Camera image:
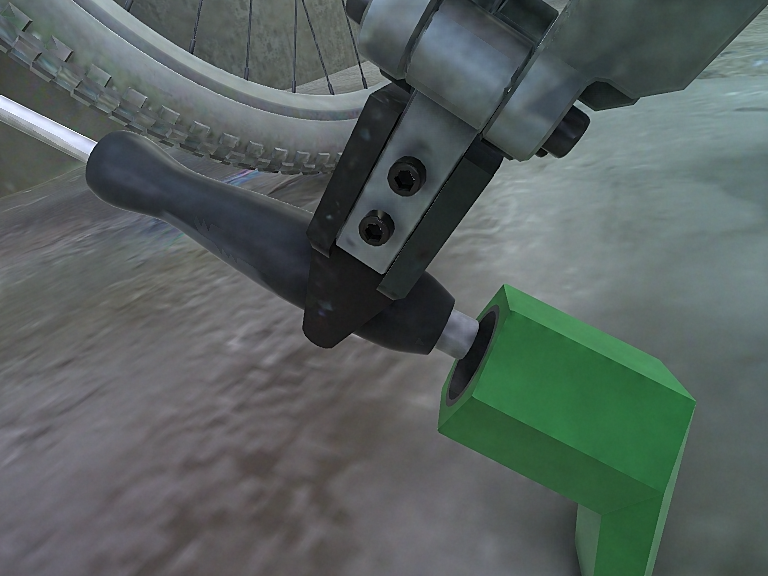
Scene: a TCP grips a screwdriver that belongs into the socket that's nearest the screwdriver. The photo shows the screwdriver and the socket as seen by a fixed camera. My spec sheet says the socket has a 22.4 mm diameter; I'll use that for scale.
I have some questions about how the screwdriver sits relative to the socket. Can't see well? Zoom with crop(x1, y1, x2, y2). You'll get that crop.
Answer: crop(170, 100, 620, 550)
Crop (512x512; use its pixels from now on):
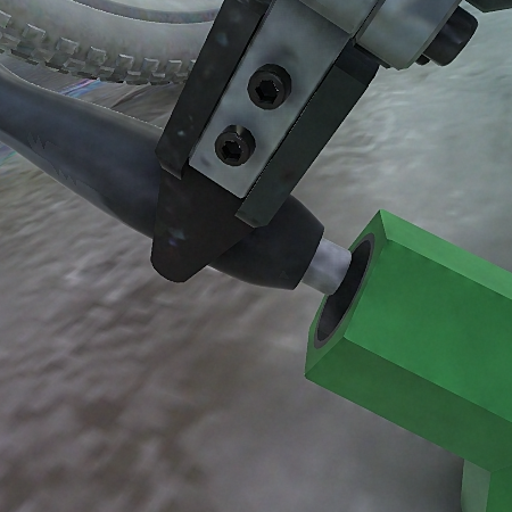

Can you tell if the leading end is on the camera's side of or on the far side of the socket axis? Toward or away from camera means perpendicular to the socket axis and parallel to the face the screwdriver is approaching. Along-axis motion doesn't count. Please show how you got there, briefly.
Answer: Leading end at [340, 274], socket at [342, 289]
Gap along the axis ≈ 1.2 mm
Pushed straight in, it lands at [346, 276]
Its miss has a component of 2.9 px away from the camera
Scale that way ≈ 1.0 px/mm
Offset = 2.9 / 1.0 = 2.9 mm
Answer: Far side

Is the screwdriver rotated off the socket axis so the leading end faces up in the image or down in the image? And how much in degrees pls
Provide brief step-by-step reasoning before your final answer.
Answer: Leading end at [340, 274]
50 mm back along its center line: [126, 167]
If it were straight, that would be at [127, 167]
The difference has a component of 0.6 px down in the image
At about 4.76 px/mm, that's 0.6 / 4.76 = 0.1 mm
Its rear end leans asin(0.1 / 50) = 0° that way
Answer: 0°
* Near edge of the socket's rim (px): [354, 296]
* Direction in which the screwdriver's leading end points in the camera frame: [0.90, 0.44, -0.03]
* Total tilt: 0°
